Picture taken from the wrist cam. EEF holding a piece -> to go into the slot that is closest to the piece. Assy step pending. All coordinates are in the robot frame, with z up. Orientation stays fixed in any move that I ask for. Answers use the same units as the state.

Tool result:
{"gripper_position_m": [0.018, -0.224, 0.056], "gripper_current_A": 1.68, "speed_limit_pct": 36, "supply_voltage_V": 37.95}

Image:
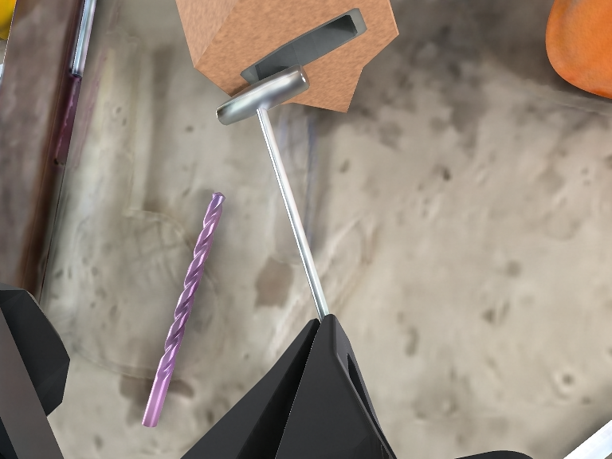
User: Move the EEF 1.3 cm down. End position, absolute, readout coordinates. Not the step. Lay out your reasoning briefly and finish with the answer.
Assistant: Now at [0.018, -0.224, 0.056]
Move by [0.000, 0.000, -0.013]
x: 0.018 + 0.000 = 0.018
y: -0.224 + 0.000 = -0.224
z: 0.056 - 0.013 = 0.043
Final answer: [0.018, -0.224, 0.043]
